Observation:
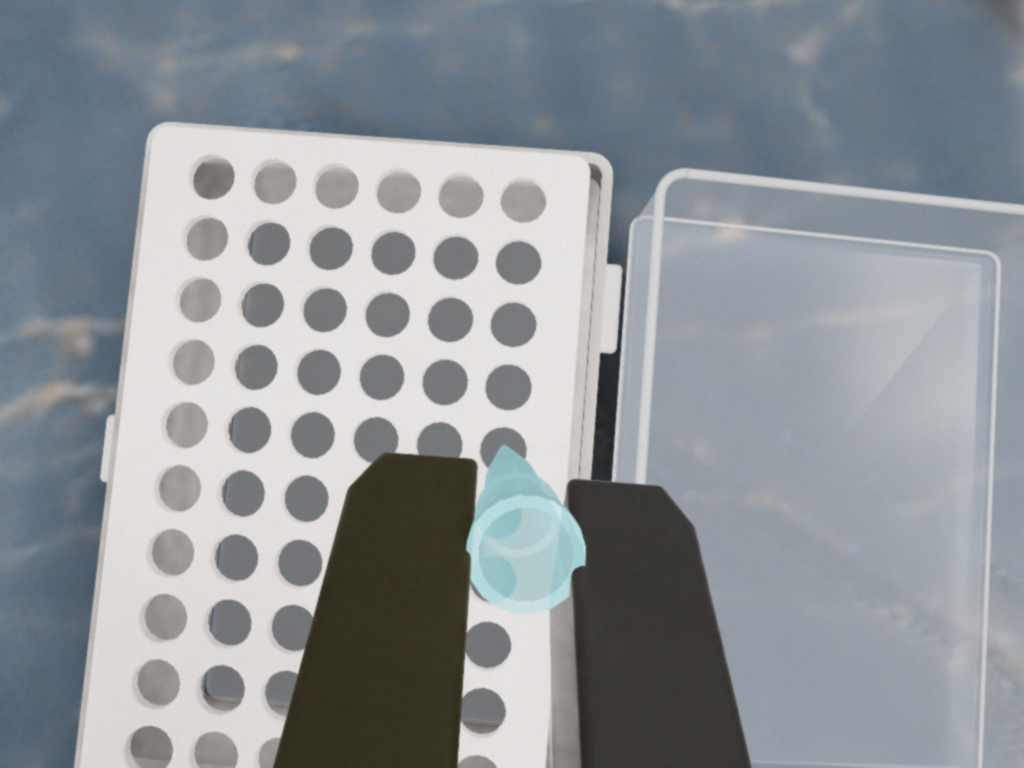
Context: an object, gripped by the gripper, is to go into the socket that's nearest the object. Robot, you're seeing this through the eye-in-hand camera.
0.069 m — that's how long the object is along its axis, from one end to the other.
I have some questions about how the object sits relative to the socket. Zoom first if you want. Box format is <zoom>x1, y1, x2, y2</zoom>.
<zoom>460, 410, 560, 510</zoom>
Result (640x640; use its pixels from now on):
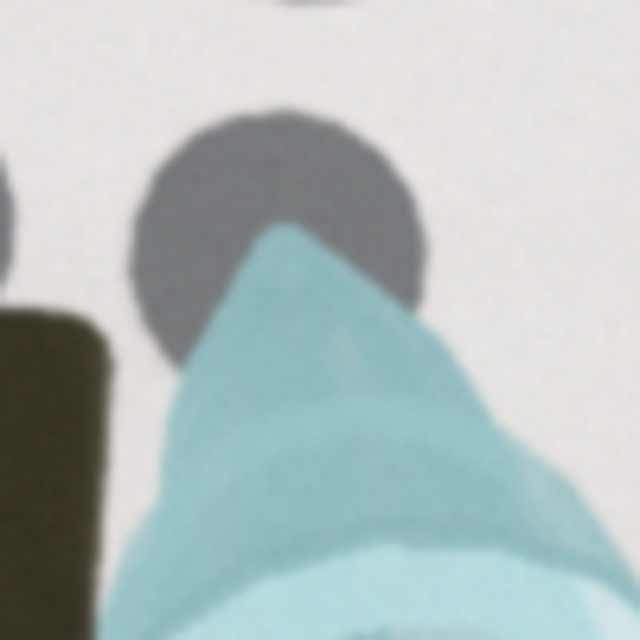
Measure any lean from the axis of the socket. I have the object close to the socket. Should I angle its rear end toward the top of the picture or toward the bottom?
Top
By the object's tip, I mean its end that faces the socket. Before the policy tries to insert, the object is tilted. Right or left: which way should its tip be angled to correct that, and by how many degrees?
Right, 3 degrees
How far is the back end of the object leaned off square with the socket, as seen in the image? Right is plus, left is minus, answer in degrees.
3°
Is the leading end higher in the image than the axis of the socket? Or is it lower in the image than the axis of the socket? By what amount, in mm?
0.1 mm higher
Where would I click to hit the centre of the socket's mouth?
(275, 260)
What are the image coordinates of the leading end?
(285, 256)
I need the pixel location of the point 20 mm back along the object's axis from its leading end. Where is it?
(308, 363)
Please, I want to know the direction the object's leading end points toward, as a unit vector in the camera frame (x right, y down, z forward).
[-0.03, -0.04, 1.00]
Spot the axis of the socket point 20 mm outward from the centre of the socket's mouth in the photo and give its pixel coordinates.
(249, 263)
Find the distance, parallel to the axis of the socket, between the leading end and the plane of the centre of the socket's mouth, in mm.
Can't tell exactly from nearly end-on: about 1 to 15 mm. A side view would settle it.
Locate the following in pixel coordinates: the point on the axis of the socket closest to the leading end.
(272, 260)
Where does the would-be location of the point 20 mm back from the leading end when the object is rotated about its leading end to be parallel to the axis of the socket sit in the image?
(259, 258)
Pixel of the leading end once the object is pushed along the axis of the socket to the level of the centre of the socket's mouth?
(288, 255)
